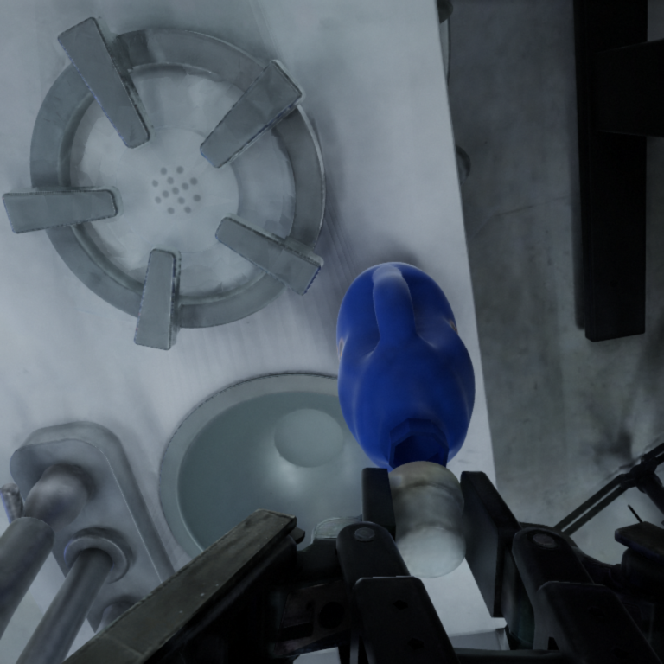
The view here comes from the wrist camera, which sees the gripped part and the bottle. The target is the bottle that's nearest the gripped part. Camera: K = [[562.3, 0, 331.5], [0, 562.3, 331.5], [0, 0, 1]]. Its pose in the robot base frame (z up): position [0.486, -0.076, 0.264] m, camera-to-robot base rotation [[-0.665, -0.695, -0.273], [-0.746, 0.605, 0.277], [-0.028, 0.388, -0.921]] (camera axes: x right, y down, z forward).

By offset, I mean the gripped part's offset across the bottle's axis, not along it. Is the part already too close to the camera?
No

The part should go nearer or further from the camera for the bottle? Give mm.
Nearer, 3.8 mm.

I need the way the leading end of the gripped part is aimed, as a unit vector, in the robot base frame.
[0.01, -0.01, -1.00]

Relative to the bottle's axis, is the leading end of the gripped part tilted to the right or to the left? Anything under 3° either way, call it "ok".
ok

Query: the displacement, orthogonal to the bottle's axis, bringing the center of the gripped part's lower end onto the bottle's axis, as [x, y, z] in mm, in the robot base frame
[2.3, -3.5, 0.0]
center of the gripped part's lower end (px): [419, 493]
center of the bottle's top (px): [418, 457]
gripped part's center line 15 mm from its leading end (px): [425, 529]
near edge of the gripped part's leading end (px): [413, 460]
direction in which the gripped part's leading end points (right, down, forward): [0.03, -0.40, 0.92]
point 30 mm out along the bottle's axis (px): [431, 522]
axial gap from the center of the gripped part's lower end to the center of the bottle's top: 13.0 mm
